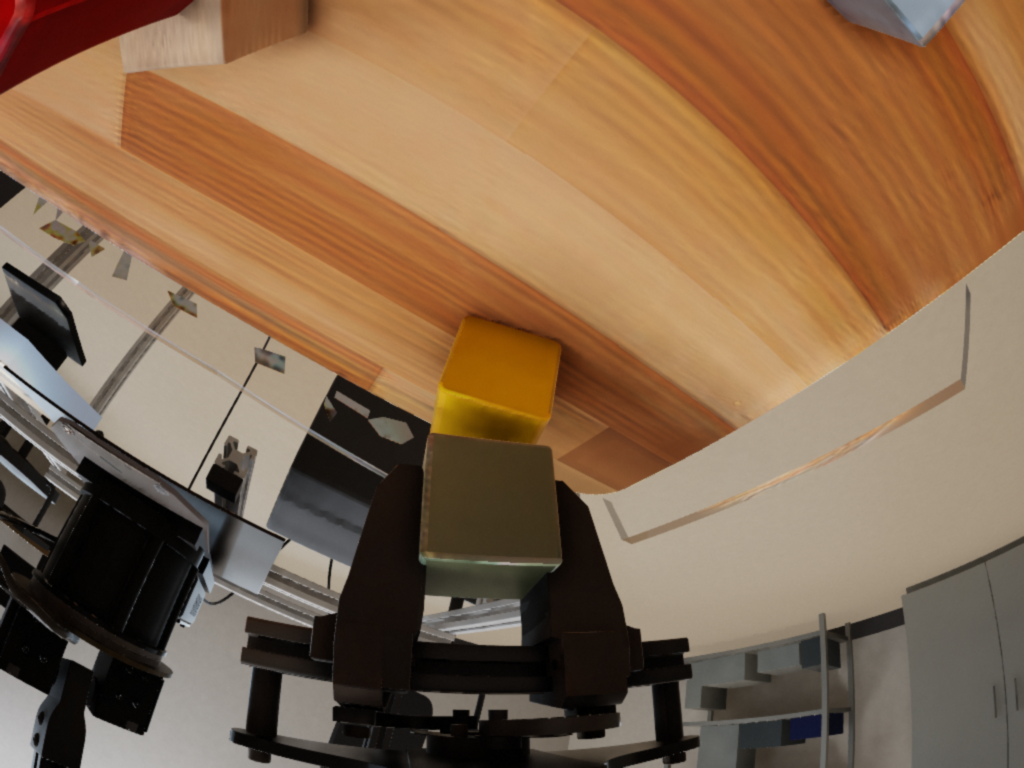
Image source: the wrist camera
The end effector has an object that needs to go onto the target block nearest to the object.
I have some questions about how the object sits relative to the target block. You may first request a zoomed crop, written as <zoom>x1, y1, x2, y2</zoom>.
<zoom>340, 360, 610, 630</zoom>
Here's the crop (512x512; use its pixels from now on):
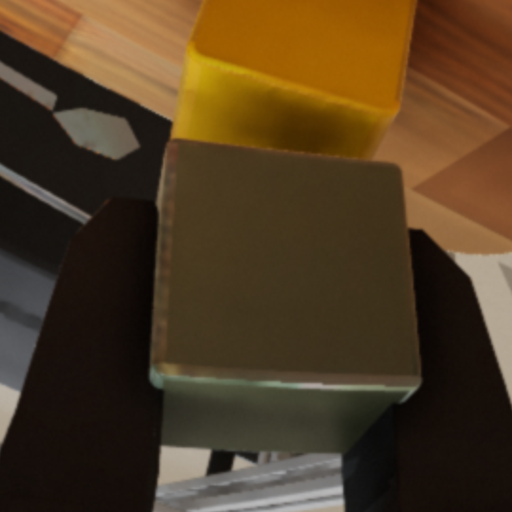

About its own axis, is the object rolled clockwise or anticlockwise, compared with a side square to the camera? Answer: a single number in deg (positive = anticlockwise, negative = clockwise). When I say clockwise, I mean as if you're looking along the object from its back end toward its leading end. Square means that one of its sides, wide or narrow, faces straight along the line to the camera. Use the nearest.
-10.5

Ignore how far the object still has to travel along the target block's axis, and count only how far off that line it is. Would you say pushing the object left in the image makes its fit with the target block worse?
No

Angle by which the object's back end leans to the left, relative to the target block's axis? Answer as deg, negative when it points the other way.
-12.4

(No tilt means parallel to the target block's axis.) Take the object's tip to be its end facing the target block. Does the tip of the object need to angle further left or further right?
Further right

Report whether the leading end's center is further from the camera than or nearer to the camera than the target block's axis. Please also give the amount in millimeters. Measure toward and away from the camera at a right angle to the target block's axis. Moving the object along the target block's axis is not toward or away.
nearer, 0.8 mm

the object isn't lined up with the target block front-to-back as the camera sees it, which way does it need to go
back, away from the camera
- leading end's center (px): (265, 205)
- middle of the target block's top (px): (269, 147)
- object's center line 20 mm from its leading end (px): (267, 344)
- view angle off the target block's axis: 56.7 deg

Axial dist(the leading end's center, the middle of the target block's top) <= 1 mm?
no
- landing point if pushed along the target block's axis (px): (280, 147)
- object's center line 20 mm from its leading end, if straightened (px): (231, 340)
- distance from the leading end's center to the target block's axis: 1.7 mm
